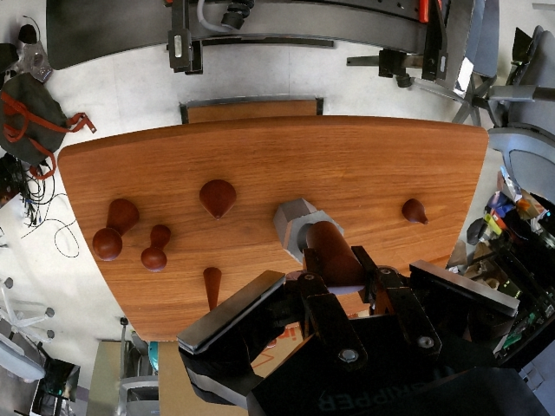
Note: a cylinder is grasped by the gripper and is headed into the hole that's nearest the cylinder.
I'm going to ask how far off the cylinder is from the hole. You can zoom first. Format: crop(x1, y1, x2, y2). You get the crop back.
crop(230, 160, 380, 310)
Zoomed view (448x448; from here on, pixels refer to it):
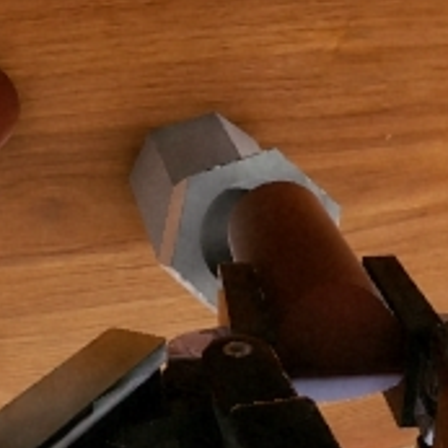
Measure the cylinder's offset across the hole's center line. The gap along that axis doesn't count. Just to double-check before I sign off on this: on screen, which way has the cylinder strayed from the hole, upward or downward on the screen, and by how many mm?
Upward, 2.2 mm
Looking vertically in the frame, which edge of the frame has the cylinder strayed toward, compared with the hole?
The top edge
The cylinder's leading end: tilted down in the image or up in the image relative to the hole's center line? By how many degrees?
up, 21.5 degrees
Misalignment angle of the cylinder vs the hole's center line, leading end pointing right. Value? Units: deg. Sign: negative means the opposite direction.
+3.4
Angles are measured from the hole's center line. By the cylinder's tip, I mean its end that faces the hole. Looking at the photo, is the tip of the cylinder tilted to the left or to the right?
To the right.
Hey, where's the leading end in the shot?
(277, 228)
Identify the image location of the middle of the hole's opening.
(258, 237)
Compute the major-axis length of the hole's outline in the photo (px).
117 px
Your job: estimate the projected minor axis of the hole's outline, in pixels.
114 px
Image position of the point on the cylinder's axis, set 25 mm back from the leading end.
(294, 266)
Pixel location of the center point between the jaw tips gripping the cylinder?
(305, 300)
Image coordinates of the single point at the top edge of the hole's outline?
(257, 179)
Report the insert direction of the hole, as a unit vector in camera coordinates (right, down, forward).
[-0.05, 0.13, 0.99]
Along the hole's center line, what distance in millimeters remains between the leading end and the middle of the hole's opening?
Hard to tell when looking along the axis: probably 4 to 26 mm. A look from the side would help.
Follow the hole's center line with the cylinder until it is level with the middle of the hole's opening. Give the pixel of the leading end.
(268, 229)
